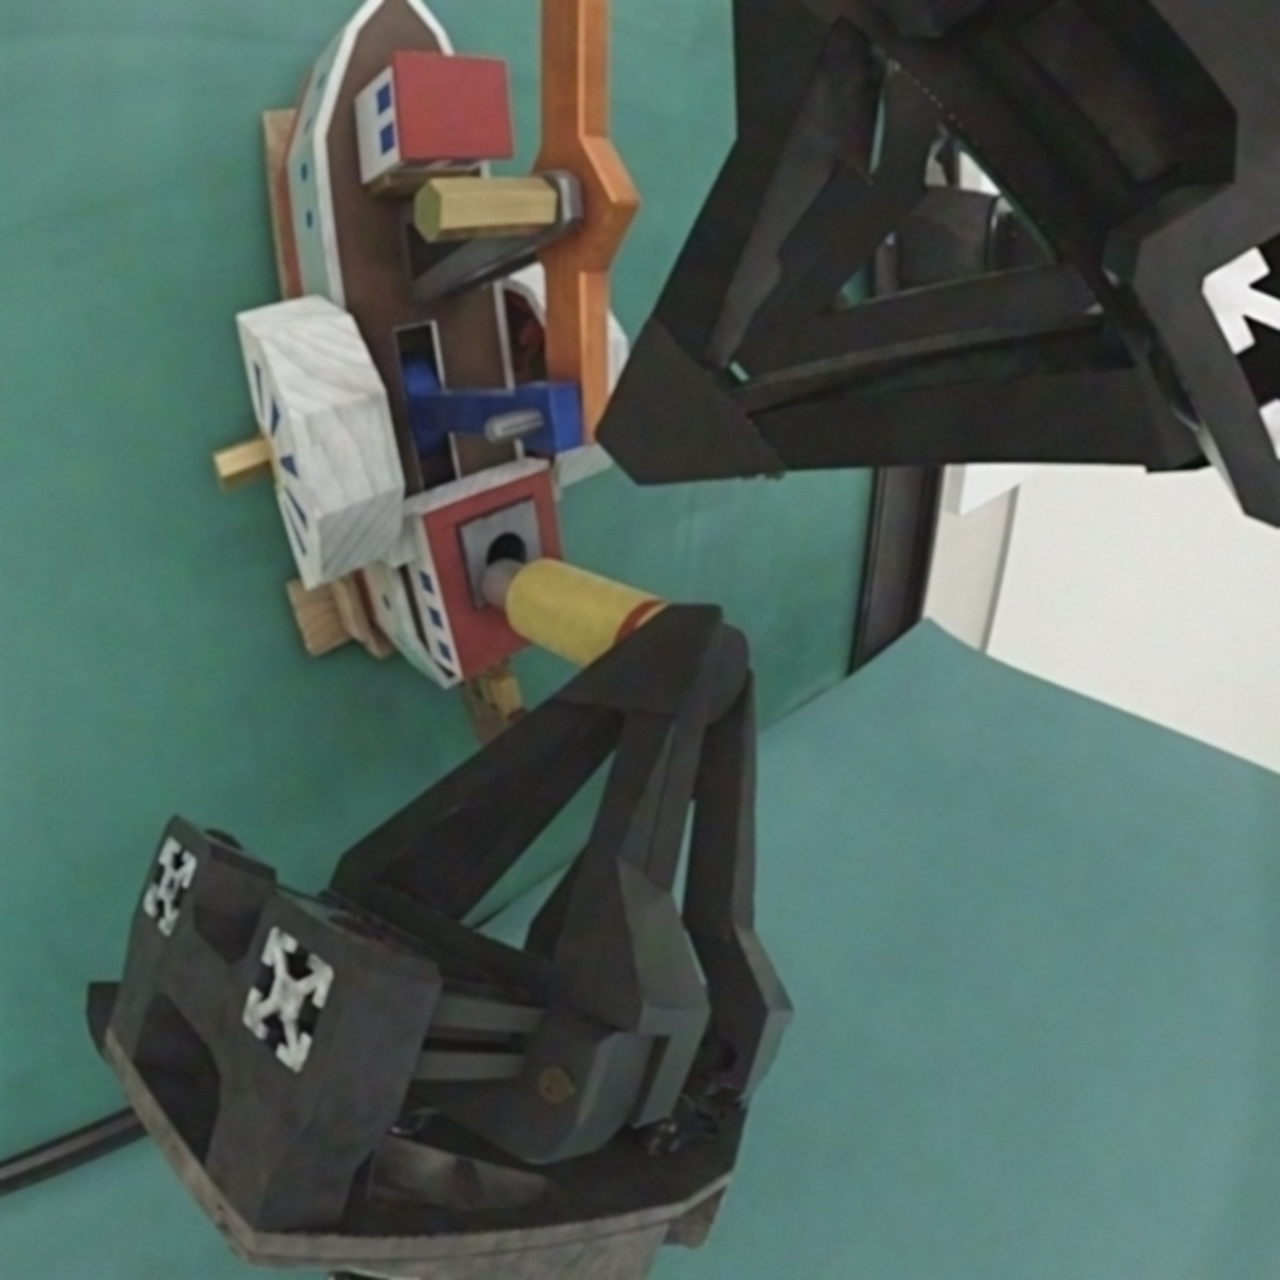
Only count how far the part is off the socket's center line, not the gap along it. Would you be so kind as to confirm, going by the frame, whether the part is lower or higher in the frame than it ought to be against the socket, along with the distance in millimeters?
Lower, 7.4 mm
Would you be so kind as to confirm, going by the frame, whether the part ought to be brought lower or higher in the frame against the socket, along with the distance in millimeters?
Higher, 7.4 mm
